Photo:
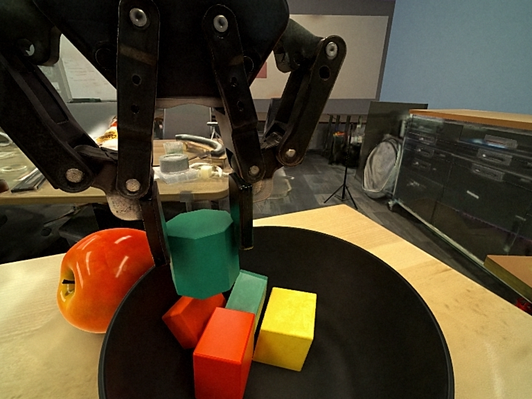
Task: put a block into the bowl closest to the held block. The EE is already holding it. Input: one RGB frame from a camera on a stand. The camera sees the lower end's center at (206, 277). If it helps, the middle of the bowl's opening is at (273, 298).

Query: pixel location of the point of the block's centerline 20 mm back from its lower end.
(203, 248)
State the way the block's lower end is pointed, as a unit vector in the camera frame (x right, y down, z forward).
[0.03, 0.94, 0.33]
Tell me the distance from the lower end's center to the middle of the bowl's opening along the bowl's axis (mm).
4 mm
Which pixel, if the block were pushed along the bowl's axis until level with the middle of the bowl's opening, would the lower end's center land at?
(207, 282)
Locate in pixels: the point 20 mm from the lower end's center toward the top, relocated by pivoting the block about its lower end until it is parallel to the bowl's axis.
(203, 249)
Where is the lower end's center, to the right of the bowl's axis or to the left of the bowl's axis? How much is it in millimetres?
left, 38 mm
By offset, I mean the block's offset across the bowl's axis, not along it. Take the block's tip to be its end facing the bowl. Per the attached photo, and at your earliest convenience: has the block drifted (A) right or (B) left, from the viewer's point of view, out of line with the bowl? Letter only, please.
B
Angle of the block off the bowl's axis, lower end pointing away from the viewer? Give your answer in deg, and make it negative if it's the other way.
-4
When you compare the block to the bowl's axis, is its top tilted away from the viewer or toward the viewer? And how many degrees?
away, 4°
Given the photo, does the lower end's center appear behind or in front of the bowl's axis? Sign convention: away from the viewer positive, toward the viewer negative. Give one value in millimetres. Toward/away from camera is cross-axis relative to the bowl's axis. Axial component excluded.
17
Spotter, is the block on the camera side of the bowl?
No
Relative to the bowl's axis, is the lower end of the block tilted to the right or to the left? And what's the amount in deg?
right, 1°
